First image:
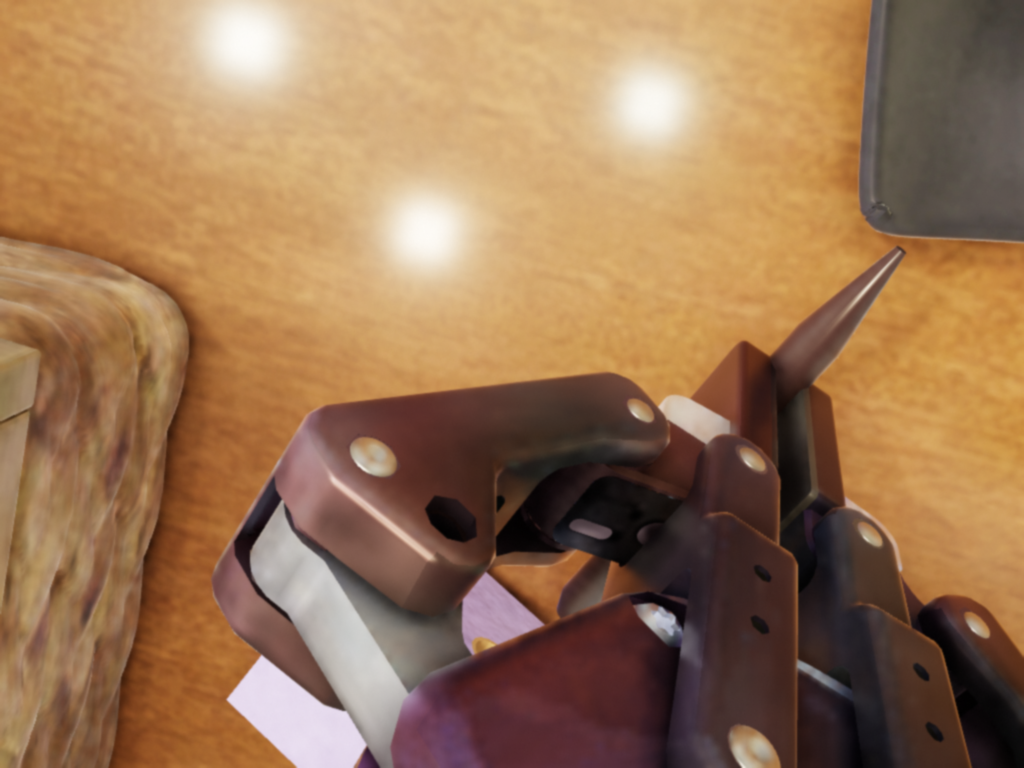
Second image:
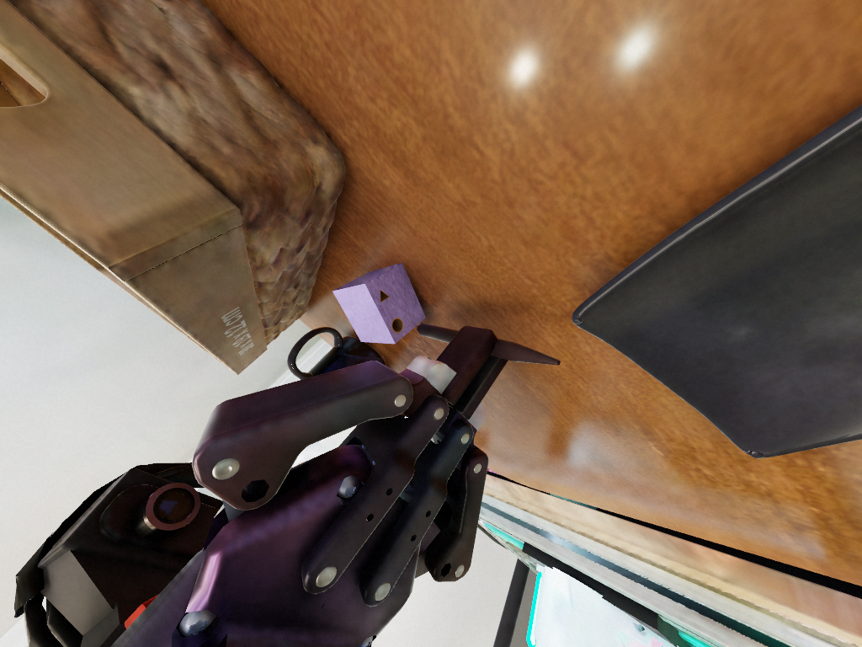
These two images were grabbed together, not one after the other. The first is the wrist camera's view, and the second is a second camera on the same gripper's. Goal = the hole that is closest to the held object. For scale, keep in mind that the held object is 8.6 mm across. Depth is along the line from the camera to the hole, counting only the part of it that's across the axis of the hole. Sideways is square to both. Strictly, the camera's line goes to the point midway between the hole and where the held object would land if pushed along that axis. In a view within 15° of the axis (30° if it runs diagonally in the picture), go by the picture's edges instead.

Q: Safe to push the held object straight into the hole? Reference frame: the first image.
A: No. Swing the held object's back end 15° away from the viewer, pivoting on its leading end. Move the held object 5 mm to the left and 5 mm toward the viewer. Then push it straight in.
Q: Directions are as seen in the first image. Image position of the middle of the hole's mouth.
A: (493, 657)
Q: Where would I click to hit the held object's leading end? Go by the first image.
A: (567, 613)
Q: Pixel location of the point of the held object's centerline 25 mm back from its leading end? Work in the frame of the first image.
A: (634, 540)
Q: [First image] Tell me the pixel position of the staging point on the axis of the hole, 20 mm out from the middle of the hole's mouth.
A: (551, 592)
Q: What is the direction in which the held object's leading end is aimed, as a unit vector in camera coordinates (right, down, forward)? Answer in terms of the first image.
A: [-0.51, 0.69, 0.52]
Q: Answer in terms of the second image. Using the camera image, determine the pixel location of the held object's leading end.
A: (419, 328)
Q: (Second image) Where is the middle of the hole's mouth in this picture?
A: (397, 325)
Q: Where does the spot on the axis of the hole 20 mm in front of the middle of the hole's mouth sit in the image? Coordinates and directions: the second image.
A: (416, 325)
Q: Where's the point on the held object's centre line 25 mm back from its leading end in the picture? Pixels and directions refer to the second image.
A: (440, 333)
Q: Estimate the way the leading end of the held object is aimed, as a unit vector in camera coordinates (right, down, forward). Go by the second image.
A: [-0.55, -0.11, 0.83]
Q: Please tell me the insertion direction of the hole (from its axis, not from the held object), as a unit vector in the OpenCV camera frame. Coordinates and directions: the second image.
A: [-0.73, 0.02, 0.69]
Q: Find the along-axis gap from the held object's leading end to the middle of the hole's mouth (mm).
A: 17
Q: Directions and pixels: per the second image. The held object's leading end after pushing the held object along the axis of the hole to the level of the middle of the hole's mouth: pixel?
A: (404, 328)
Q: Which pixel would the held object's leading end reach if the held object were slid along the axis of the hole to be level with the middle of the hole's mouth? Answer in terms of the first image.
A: (518, 667)
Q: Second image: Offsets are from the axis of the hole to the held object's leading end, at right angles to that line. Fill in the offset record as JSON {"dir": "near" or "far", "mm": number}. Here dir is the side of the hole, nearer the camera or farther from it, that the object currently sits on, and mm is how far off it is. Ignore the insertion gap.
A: {"dir": "far", "mm": 7}
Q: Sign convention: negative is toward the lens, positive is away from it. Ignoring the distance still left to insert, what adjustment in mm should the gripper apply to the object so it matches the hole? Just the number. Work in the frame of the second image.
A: -7
